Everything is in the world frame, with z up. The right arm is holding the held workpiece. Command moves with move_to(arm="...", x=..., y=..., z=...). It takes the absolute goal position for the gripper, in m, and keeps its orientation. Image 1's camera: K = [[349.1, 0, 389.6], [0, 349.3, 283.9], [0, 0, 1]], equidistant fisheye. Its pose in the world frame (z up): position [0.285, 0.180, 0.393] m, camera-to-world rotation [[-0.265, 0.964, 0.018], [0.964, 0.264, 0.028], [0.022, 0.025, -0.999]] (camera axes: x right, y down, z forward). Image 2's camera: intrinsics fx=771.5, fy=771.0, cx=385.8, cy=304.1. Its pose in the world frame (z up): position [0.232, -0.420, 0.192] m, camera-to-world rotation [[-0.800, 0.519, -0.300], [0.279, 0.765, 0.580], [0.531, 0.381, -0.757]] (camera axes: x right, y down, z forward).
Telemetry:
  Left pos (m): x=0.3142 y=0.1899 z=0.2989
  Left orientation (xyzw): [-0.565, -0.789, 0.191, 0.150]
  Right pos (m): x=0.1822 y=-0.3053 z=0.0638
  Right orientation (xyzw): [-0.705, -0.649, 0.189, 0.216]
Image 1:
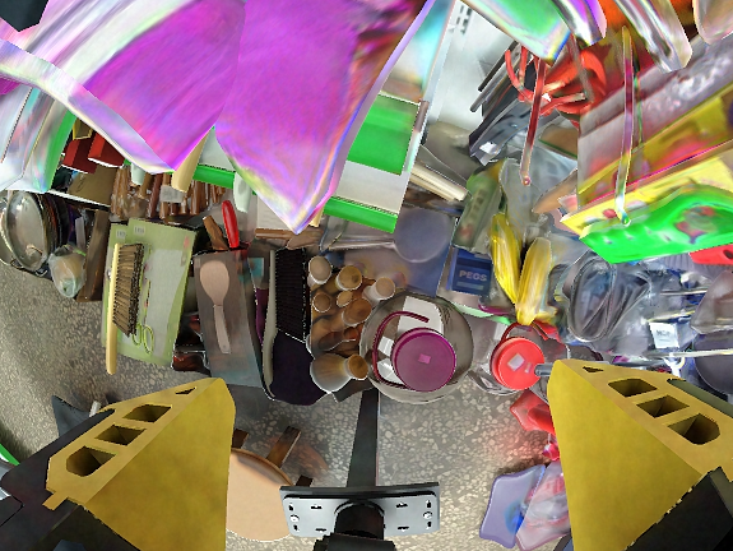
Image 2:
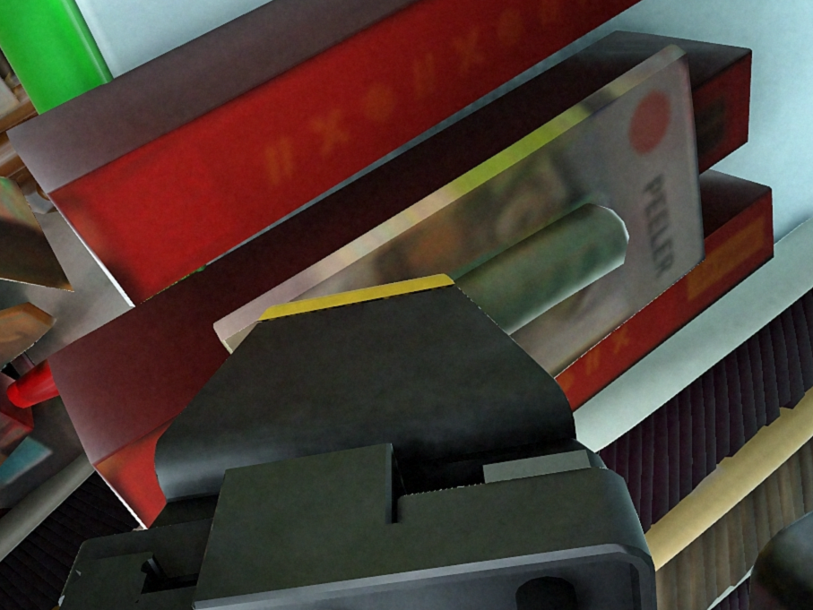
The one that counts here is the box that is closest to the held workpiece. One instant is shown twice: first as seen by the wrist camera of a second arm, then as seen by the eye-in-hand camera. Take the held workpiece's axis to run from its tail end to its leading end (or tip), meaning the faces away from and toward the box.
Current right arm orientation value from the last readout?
[-0.705, -0.649, 0.189, 0.216]
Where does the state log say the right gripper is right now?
x=0.1822 y=-0.3053 z=0.0638
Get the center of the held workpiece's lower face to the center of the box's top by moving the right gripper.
move_to(arm="right", x=0.1836, y=-0.3071, z=0.0607)
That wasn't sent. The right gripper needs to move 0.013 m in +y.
move_to(arm="right", x=0.1822, y=-0.2923, z=0.0638)
